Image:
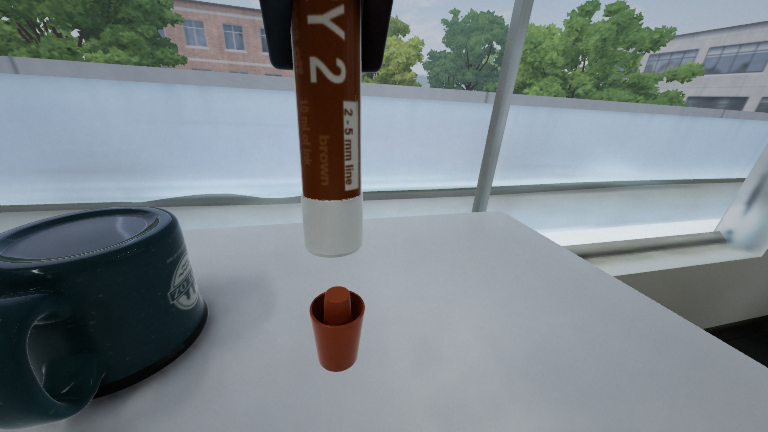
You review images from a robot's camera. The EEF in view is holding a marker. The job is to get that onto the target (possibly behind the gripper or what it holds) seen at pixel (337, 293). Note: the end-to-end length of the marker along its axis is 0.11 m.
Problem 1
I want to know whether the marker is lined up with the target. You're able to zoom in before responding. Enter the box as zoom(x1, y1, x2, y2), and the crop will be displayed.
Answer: zoom(240, 150, 430, 340)
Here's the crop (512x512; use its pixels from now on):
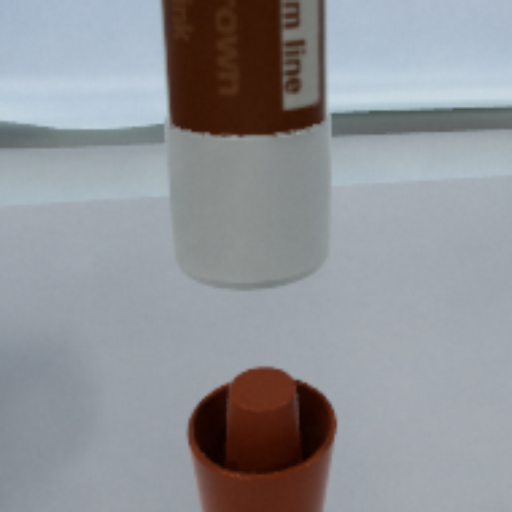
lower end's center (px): [254, 257]
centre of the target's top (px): [262, 386]
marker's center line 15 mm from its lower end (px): [249, 131]
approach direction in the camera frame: [-0.05, 0.92, 0.39]
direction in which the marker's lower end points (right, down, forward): [-0.02, 0.95, 0.32]
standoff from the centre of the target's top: 0.0185 m
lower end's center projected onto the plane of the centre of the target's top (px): [257, 386]
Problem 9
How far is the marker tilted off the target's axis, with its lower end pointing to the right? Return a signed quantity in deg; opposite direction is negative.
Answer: +1.2
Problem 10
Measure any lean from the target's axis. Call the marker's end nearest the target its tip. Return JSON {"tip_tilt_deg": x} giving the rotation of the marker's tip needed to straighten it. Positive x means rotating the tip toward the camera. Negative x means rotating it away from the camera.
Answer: {"tip_tilt_deg": -5.0}
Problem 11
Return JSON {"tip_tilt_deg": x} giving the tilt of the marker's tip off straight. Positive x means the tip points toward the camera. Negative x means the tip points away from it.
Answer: {"tip_tilt_deg": 5.0}
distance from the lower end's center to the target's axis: 0.0007 m
